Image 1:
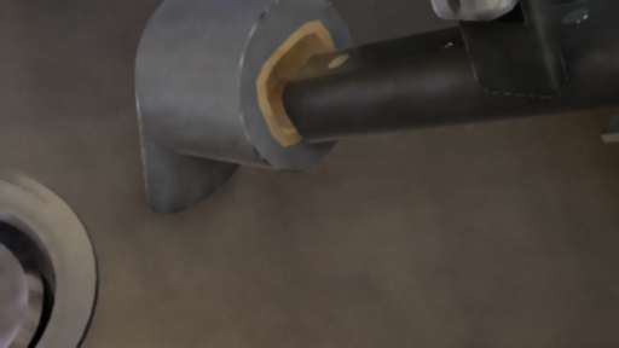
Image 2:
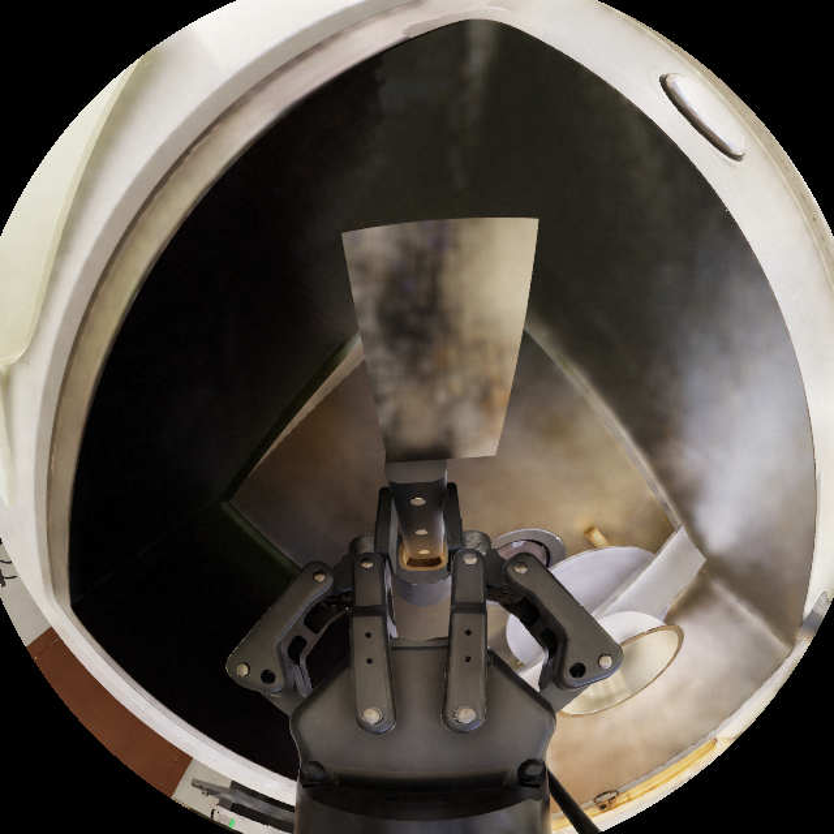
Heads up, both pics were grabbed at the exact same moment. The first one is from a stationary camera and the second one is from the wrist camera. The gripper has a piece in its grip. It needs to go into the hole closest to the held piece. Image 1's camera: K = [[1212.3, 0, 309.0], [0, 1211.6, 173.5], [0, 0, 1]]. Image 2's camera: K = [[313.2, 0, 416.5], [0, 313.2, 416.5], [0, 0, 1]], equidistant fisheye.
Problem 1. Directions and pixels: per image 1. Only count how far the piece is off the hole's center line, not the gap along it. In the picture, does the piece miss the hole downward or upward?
It misses downward in the picture.
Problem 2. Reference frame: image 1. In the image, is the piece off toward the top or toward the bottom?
Bottom
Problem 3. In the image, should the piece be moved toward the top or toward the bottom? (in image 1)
Top
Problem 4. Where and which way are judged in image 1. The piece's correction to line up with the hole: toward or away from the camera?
Toward
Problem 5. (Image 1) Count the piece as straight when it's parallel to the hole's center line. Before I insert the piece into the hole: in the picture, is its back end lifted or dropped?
Lifted
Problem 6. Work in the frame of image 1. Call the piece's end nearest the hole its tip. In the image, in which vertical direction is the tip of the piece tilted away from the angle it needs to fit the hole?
Down
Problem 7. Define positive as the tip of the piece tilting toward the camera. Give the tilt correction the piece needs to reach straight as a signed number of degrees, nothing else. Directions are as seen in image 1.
9
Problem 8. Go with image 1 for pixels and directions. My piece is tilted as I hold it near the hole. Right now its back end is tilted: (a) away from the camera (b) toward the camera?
b
